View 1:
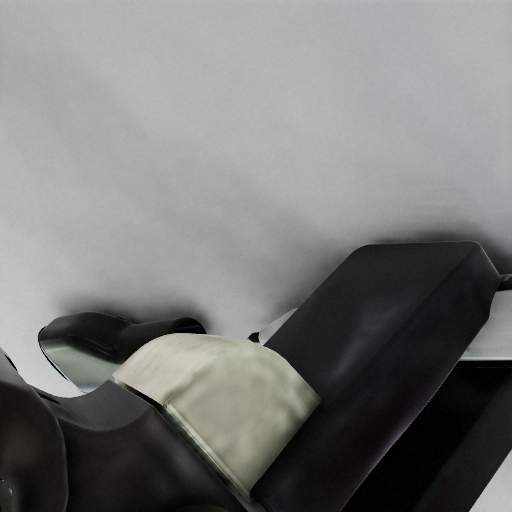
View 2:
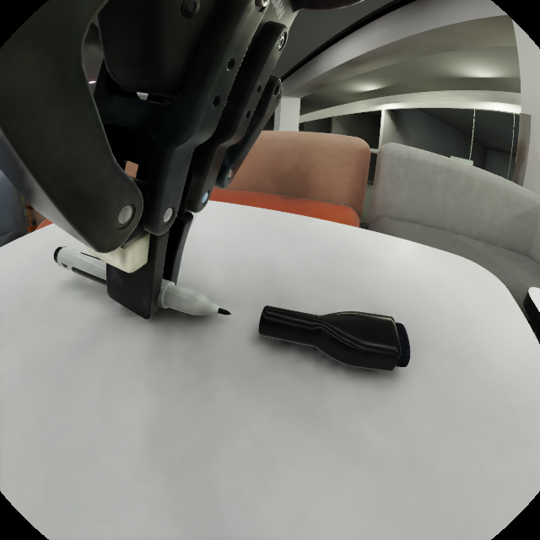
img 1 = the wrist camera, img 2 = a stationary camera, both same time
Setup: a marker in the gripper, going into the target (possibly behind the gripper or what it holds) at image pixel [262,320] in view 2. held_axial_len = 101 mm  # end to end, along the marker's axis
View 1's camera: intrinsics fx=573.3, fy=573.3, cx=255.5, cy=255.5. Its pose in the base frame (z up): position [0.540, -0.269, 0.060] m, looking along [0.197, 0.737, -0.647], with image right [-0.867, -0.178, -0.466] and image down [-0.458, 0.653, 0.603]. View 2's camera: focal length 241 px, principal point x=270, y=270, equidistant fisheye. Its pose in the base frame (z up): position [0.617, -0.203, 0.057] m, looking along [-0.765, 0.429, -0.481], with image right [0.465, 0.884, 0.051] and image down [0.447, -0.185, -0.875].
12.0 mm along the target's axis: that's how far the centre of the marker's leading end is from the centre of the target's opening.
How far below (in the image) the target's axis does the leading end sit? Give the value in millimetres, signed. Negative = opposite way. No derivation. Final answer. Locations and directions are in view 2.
0.3

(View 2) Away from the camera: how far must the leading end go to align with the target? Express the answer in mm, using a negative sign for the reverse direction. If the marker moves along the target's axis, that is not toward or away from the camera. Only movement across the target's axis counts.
-3.4

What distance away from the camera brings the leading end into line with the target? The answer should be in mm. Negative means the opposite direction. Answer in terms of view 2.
-3.4

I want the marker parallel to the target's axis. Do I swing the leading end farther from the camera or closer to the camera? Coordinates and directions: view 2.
Closer

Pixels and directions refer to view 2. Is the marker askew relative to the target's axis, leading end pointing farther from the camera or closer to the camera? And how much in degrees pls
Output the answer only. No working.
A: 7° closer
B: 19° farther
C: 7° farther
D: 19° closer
C

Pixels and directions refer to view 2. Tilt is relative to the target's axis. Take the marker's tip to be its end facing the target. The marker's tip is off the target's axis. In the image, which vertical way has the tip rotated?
Down
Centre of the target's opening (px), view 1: x=189, y=343
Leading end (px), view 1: x=247, y=338
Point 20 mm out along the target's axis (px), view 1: x=267, y=335
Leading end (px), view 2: x=231, y=314
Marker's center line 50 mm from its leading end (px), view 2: x=122, y=279
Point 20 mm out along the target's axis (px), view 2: x=208, y=307
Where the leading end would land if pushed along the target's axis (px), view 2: x=264, y=321
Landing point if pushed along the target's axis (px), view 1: x=203, y=342
